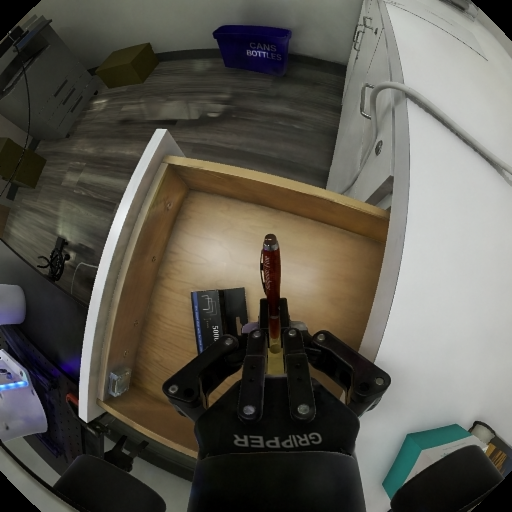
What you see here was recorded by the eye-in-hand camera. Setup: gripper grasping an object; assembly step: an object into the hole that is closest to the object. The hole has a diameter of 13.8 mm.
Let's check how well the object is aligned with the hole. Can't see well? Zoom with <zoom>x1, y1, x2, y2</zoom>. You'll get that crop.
<zoom>220, 290, 320, 390</zoom>
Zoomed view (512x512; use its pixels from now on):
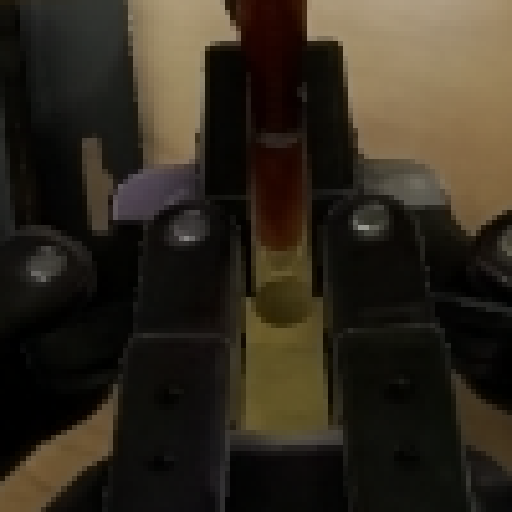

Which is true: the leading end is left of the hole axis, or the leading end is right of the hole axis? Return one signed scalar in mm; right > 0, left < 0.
0

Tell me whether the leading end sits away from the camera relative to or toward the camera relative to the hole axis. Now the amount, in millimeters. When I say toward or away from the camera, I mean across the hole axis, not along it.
away, 2 mm

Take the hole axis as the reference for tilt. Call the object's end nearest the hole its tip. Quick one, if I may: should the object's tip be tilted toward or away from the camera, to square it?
Toward

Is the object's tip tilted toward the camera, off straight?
No.

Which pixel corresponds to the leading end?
[281, 266]

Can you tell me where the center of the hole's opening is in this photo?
[284, 301]

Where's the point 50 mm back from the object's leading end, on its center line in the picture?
[276, 128]

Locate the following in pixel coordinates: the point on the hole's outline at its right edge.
[317, 299]

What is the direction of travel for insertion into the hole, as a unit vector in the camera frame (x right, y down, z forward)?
[0.09, 0.89, 0.44]

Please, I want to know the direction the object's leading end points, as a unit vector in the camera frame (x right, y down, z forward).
[0.08, 0.77, 0.64]

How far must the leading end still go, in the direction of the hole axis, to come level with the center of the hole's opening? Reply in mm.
9 mm

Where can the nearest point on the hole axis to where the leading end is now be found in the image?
[283, 274]

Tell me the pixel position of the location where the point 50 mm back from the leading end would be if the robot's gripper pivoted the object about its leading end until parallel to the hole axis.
[269, 80]

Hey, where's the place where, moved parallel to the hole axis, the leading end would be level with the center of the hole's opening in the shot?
[283, 294]
